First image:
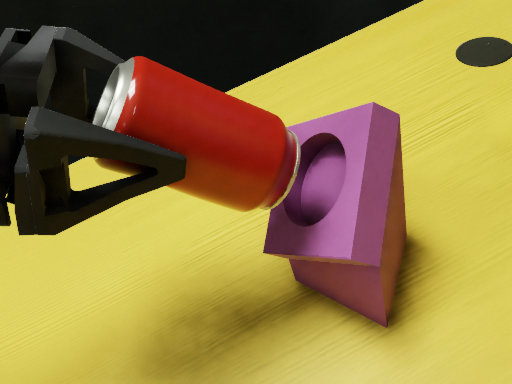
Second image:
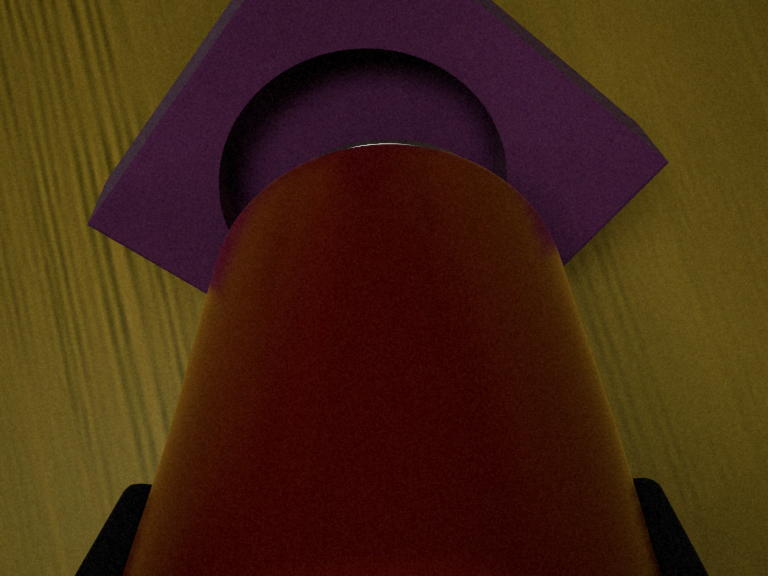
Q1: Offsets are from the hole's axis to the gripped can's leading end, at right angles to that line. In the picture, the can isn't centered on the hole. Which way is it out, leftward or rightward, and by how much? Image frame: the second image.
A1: Rightward, 3.0 mm
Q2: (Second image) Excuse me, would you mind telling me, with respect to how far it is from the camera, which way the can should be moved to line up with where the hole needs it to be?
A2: Nearer the camera
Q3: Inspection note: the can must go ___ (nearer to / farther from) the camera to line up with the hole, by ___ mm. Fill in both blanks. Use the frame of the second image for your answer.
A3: Nearer to, 0.7 mm
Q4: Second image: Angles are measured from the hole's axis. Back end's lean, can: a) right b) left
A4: b
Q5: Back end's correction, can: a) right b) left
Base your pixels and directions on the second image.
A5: a
